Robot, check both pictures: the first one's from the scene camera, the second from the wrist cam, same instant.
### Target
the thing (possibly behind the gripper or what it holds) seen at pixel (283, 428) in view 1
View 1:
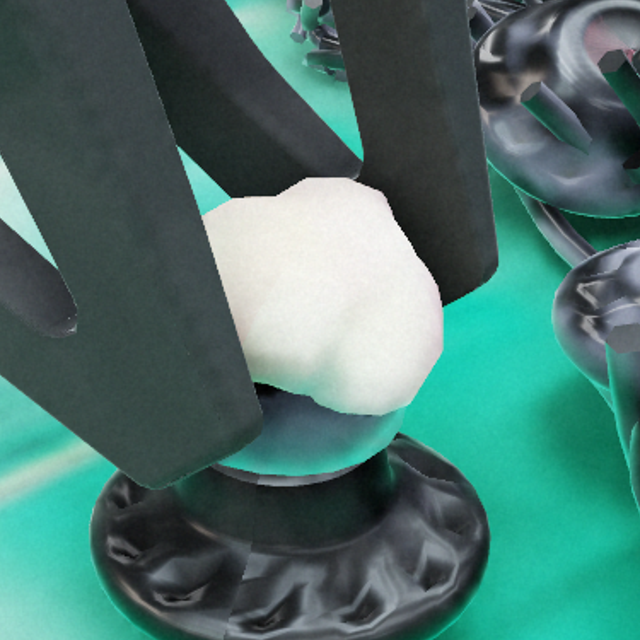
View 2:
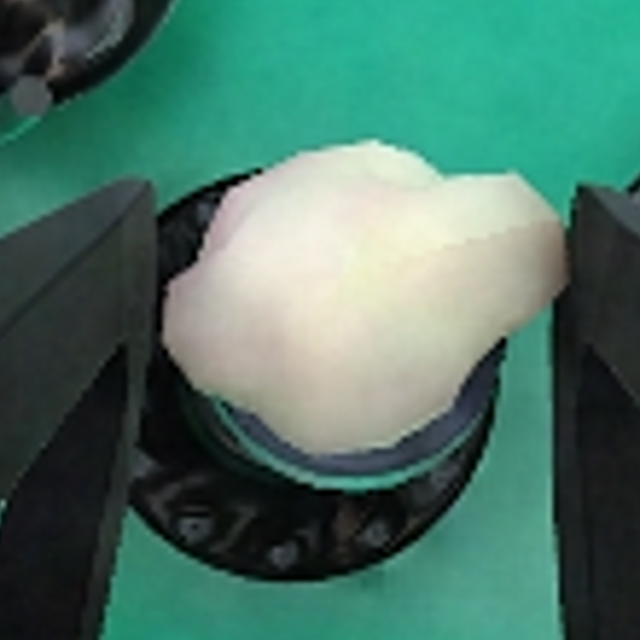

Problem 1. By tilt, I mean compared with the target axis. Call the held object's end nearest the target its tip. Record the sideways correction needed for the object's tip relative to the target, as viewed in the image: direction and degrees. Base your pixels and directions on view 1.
Right, 9°

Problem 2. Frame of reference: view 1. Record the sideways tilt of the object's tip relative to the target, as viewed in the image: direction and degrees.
Left, 9°

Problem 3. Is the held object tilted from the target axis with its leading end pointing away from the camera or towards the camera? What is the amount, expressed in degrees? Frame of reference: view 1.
away, 6°

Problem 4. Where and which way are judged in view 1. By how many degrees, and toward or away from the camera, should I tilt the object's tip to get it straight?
6 degrees, toward the camera.

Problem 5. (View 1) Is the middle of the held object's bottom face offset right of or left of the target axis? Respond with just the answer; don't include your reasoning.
left

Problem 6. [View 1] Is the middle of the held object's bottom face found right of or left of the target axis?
left

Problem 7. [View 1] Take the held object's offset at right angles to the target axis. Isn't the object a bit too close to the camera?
Yes

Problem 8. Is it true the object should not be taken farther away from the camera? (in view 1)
No

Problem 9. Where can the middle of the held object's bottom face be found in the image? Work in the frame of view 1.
[267, 385]

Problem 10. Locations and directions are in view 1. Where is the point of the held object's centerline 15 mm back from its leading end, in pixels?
[294, 246]

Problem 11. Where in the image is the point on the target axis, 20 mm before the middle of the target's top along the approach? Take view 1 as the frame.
[284, 243]

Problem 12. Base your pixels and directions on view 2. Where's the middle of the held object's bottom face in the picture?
[351, 341]

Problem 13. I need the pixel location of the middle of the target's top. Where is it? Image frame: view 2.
[289, 367]

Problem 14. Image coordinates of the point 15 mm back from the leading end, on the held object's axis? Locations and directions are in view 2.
[357, 289]

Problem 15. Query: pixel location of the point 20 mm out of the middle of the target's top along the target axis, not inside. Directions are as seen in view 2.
[288, 352]

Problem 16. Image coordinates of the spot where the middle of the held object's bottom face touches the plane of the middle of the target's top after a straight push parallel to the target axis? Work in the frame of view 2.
[347, 348]

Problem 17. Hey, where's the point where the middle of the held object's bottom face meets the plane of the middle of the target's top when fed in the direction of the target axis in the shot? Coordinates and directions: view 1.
[268, 457]

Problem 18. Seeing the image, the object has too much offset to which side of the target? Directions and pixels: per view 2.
The right

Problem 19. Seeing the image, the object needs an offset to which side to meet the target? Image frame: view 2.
The left
